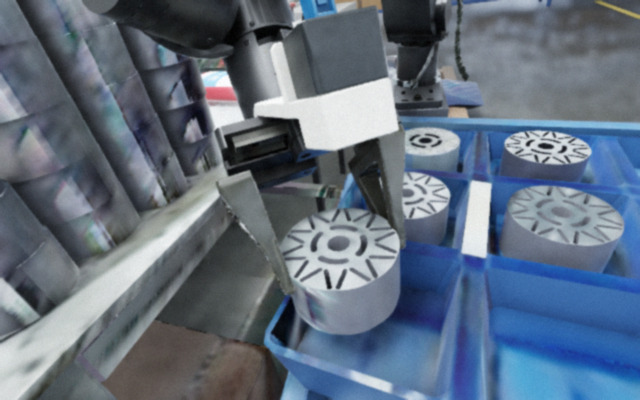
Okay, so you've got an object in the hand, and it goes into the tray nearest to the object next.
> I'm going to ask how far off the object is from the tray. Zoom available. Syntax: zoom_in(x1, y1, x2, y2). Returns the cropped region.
zoom_in(130, 30, 500, 400)
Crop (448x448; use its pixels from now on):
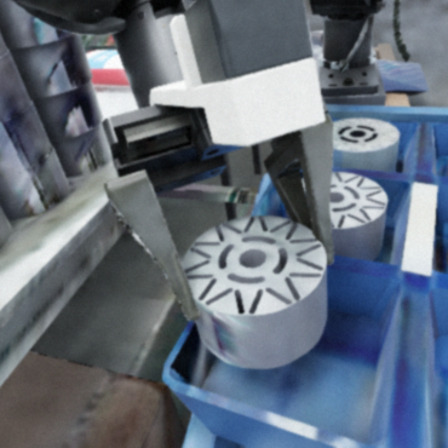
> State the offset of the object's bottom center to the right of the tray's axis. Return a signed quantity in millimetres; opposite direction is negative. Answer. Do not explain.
-17.0
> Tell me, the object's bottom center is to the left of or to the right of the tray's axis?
left
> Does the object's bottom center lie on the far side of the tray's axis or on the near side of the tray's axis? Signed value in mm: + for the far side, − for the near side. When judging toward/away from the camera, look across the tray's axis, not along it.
9.5
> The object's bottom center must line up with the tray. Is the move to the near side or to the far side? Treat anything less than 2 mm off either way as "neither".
near side
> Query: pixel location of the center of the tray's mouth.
(292, 325)
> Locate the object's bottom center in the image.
(260, 310)
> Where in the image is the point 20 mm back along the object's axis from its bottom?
(256, 286)
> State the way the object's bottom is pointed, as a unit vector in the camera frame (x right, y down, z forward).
[0.14, 0.81, 0.56]
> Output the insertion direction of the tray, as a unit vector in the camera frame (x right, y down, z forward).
[0.13, 0.81, 0.57]
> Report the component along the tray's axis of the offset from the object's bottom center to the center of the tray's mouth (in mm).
3.1
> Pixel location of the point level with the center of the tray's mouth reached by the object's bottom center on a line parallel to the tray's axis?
(260, 314)
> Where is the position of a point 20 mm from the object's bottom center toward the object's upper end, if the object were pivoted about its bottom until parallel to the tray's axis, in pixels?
(257, 286)
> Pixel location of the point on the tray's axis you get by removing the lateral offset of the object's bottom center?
(291, 321)
